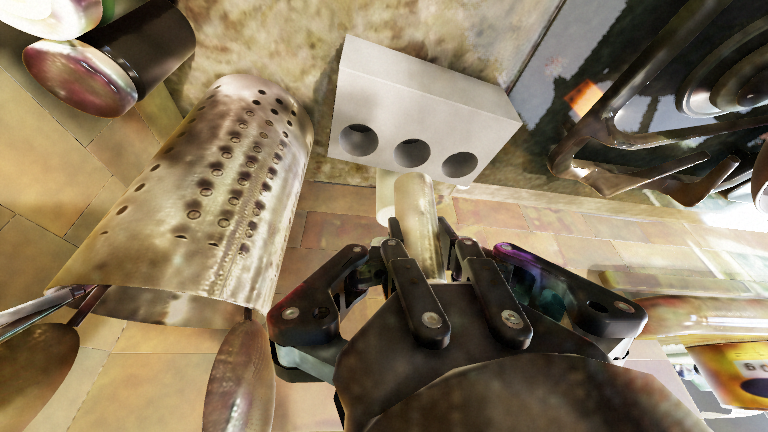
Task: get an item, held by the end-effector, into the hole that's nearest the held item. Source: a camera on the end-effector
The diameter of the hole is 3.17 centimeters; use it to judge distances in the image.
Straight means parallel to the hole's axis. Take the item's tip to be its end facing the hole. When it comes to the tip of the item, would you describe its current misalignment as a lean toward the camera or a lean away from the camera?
Toward

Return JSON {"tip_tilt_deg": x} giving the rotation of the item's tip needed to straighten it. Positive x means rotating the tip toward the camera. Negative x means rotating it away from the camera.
{"tip_tilt_deg": -4}

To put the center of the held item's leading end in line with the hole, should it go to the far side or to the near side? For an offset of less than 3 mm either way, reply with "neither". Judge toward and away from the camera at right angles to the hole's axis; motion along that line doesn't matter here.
neither

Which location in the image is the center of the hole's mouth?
[411, 154]

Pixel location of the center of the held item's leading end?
[412, 184]

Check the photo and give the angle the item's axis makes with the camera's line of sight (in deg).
52

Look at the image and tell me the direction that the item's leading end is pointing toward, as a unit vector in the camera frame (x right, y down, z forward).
[-0.01, -0.86, 0.51]

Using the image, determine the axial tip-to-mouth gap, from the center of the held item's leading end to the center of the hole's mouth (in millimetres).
32

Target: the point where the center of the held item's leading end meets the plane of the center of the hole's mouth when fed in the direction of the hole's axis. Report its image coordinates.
[409, 156]
